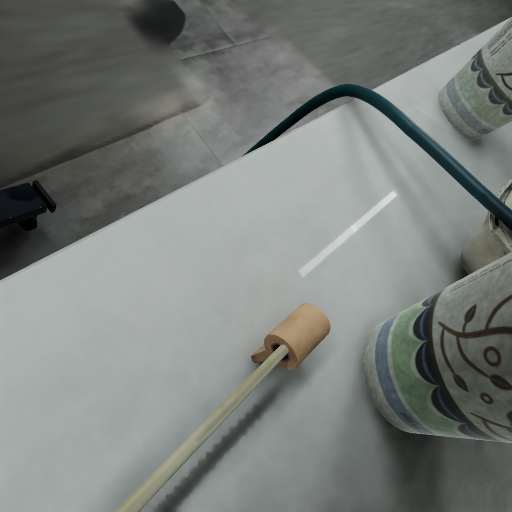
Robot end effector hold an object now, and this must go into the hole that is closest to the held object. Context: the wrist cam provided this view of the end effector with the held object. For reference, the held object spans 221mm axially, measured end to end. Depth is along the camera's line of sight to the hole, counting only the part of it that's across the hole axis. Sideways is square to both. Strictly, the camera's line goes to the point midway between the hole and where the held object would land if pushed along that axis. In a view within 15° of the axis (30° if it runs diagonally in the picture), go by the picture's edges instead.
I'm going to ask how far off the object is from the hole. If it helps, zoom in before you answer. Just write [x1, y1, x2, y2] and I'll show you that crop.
[240, 300, 340, 400]
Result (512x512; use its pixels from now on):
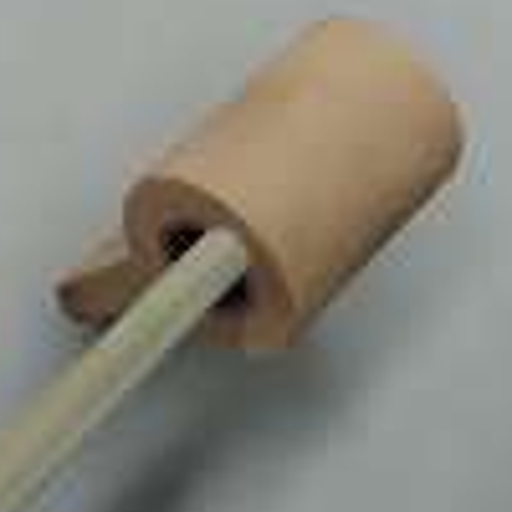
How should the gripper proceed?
Tilt the object's rear end 4 degrees closer to the camera, pivoting on its leading end. Shift the object 7.1 mm farther from the camera. Then slide it straight in.
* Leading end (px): [233, 244]
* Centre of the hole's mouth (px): [206, 268]
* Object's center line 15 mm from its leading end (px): [104, 376]
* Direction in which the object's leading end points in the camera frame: [0.65, -0.51, 0.57]
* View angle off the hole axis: 58 degrees
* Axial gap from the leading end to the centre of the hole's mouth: 1.3 mm
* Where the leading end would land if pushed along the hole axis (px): [243, 234]
